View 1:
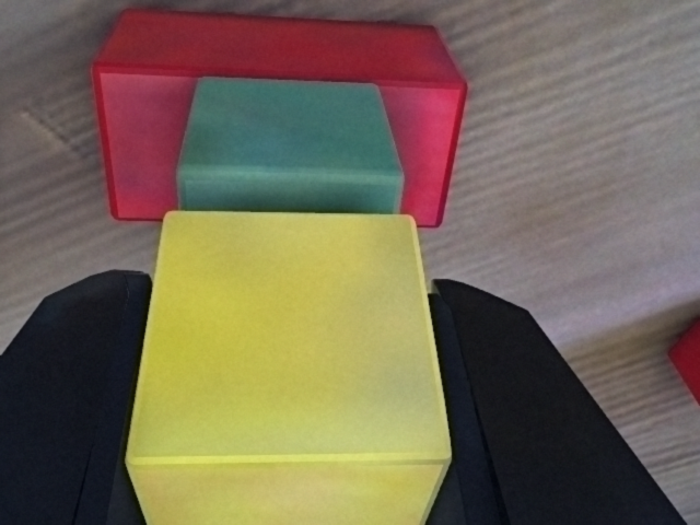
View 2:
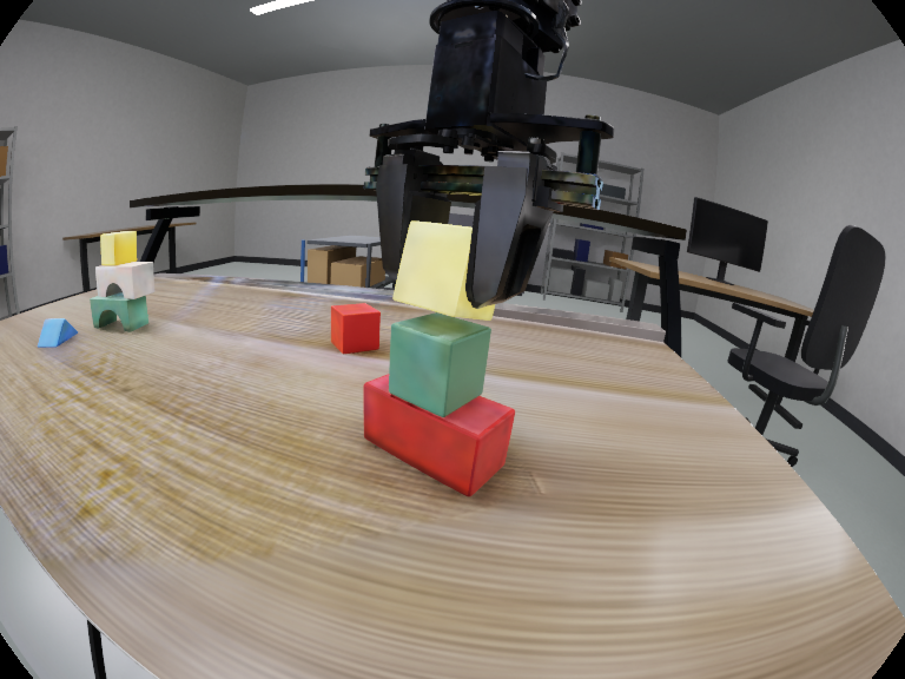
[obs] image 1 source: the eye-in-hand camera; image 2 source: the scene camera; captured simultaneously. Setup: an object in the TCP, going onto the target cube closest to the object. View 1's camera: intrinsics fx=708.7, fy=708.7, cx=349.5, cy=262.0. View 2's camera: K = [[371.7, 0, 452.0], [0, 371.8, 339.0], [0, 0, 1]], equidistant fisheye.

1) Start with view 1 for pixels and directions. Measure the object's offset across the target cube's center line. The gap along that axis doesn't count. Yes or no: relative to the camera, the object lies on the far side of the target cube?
No
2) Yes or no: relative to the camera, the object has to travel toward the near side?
No
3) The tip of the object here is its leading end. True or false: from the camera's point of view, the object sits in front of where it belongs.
True
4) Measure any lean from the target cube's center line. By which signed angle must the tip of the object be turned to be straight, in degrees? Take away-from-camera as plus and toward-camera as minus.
+13°
